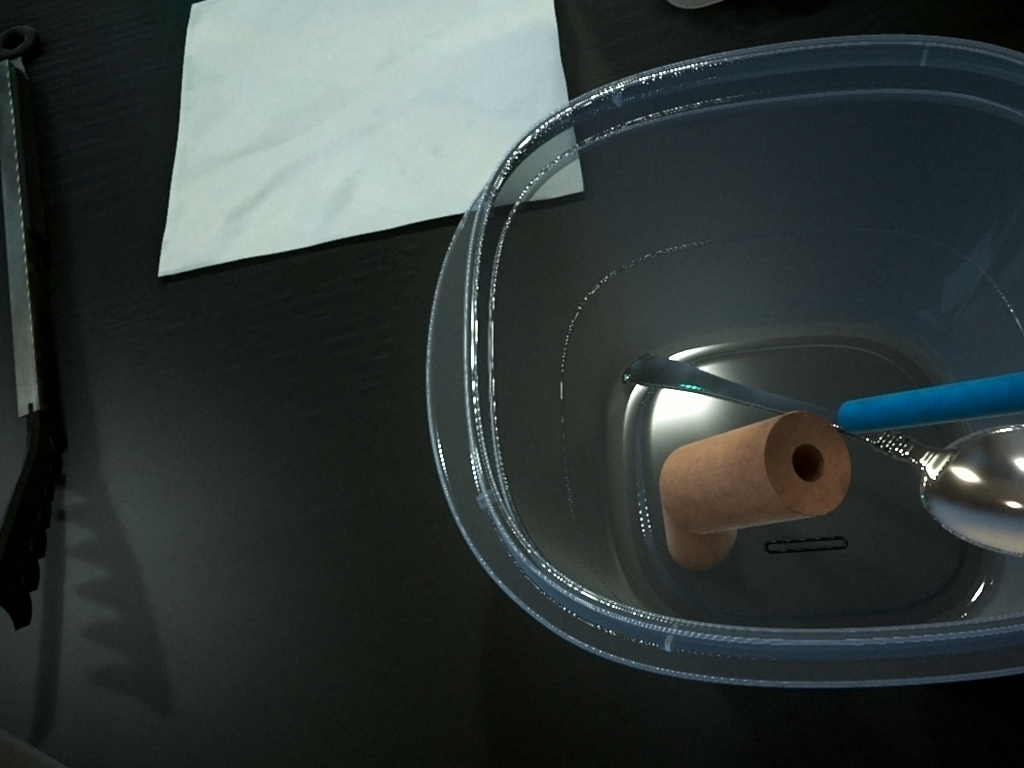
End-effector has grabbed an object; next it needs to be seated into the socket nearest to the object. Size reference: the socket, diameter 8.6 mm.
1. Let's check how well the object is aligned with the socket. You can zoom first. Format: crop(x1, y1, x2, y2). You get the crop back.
crop(760, 280, 980, 500)
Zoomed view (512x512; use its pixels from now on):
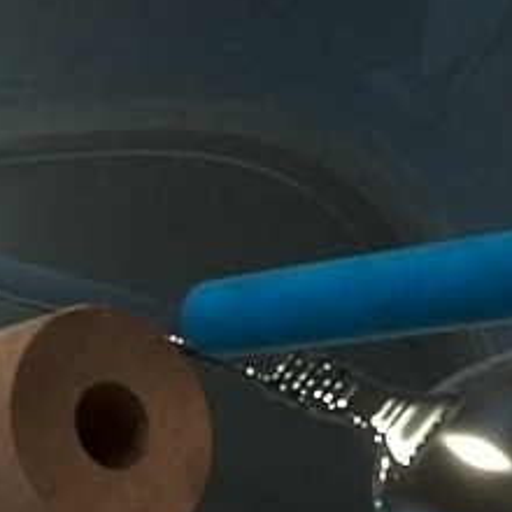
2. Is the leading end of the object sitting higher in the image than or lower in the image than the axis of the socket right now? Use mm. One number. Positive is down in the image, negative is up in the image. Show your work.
Leading end at [205, 321], socket at [112, 425]
Gap along the axis ≈ 8.1 mm
Pushed straight in, it lands at [149, 337]
Its miss has a component of 76.2 px up in the image
Scale that way ≈ 10.57 px/mm
Offset = 76.2 / 10.57 = 7.2 mm
Answer: -7.2
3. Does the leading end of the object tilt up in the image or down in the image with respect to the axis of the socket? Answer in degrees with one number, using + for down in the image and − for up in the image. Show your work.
Leading end at [205, 321]
20 mm back along its center line: [373, 296]
If it were straight, that would be at [362, 276]
The difference has a component of 22.3 px down in the image
At about 11.81 px/mm, that's 22.3 / 11.81 = 1.9 mm
Its tail end leans asin(1.9 / 20) = 5° that way, so its leading end points up in the image
Answer: -5
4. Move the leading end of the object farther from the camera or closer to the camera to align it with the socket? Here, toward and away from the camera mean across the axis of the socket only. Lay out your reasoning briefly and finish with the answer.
Leading end at [205, 321], socket at [112, 425]
Gap along the axis ≈ 8.1 mm
Pushed straight in, it lands at [149, 337]
Its miss has a component of 60.3 px farther from the camera
Scale that way ≈ 8.37 px/mm
Offset = 60.3 / 8.37 = 7.2 mm
Answer: closer
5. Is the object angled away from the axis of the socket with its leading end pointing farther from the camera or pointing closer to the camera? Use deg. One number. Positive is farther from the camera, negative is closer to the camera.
-2
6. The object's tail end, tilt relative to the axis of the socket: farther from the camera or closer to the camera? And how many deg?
farther, 2°
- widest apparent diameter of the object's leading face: 78 px
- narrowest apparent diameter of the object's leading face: 59 px
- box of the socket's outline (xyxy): [75, 380, 150, 470]
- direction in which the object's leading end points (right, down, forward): [-0.41, 0.13, 0.90]
